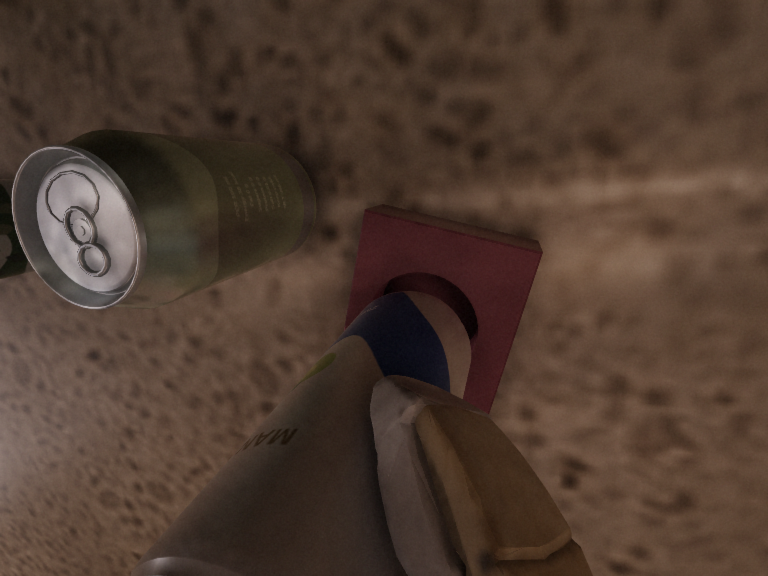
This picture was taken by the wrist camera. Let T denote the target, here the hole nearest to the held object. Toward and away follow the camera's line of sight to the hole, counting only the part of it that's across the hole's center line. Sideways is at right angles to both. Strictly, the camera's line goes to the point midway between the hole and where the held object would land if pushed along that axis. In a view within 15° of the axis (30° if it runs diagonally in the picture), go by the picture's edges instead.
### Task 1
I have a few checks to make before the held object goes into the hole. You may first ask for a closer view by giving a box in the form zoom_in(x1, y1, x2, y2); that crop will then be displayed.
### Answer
zoom_in(120, 106, 590, 576)
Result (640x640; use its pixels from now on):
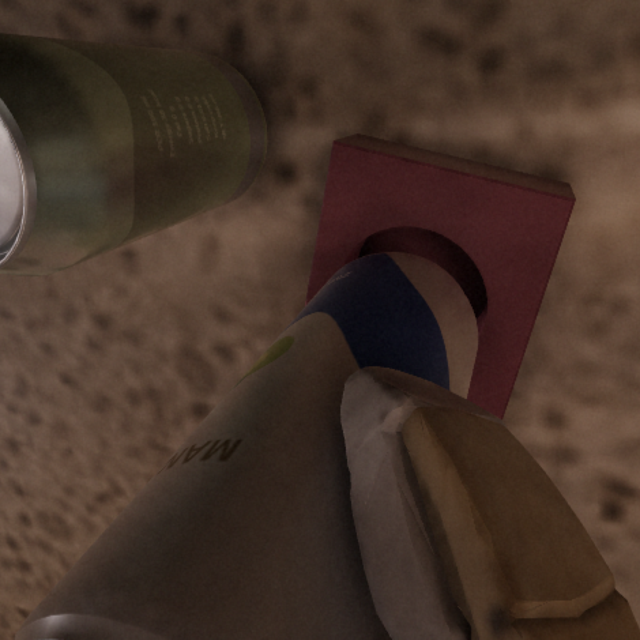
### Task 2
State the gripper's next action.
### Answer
Tilt the held object's back end 4° toward the camera, pivoting on its leading end. Move the held object 3 mm away from the camera. Then push it straight in.
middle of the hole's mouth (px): (409, 300)
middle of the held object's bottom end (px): (401, 316)
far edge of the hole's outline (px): (377, 358)
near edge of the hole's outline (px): (444, 236)
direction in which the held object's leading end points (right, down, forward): [0.30, -0.34, 0.89]
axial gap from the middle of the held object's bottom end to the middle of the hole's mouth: 21 mm
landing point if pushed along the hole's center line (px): (413, 294)
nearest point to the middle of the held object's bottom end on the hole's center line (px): (396, 323)
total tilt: 4°
